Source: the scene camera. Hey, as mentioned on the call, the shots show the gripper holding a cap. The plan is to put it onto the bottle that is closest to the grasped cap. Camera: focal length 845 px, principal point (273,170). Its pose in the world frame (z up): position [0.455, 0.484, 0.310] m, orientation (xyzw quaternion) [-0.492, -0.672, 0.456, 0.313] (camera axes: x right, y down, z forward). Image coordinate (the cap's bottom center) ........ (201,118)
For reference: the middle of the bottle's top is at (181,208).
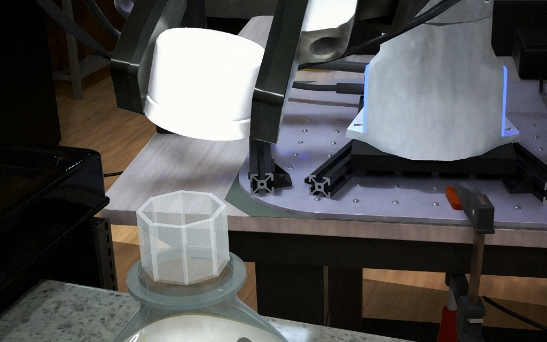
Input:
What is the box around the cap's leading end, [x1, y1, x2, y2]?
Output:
[143, 97, 257, 141]
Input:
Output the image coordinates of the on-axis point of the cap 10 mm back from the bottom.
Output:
(207,81)
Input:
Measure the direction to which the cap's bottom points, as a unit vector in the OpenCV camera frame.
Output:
[-0.19, 0.90, 0.39]
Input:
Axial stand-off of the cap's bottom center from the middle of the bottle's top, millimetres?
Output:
25 mm
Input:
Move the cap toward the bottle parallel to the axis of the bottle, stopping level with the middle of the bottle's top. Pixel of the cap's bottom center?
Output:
(207,207)
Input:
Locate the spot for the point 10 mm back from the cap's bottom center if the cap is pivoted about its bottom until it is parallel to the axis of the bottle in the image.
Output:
(198,80)
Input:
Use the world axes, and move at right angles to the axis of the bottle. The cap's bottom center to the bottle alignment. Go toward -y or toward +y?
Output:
-y
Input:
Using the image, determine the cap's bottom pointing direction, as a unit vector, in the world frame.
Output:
[0.06, -0.21, -0.98]
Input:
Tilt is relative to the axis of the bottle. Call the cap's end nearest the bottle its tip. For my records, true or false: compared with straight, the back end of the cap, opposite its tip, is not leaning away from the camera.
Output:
True
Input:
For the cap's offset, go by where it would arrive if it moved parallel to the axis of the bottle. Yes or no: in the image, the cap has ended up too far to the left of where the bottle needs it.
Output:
No
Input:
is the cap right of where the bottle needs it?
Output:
yes
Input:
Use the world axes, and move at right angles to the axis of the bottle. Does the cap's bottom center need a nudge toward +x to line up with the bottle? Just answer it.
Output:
Yes
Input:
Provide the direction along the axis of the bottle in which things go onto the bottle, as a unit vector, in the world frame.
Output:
[0.00, 0.00, -1.00]
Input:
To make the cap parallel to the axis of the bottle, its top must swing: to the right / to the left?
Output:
Left
